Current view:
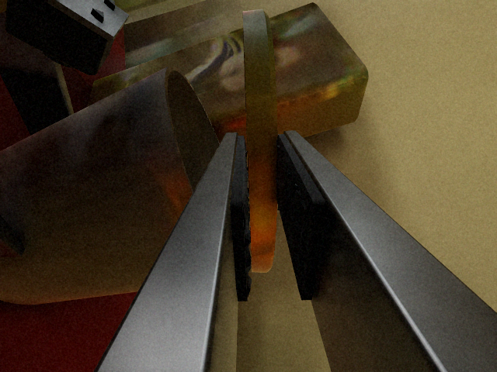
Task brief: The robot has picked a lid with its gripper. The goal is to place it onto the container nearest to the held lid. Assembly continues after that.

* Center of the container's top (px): (219,180)
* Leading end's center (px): (247,160)
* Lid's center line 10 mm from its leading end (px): (264,160)
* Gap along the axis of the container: 21.2 mm
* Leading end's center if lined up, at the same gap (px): (251,171)
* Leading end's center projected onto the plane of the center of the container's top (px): (213,170)
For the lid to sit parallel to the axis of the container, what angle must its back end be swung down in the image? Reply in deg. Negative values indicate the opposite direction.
-14.6
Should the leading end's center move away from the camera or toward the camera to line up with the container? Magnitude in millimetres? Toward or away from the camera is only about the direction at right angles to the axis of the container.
Can't tell exactly from this view: probably between 3.0 mm away and 16.0 mm away. I'd look again from closer, or from another side.
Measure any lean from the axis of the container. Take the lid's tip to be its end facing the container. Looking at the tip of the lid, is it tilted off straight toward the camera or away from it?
Toward
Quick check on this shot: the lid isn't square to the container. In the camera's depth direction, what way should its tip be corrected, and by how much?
Away from the camera, 4.2°
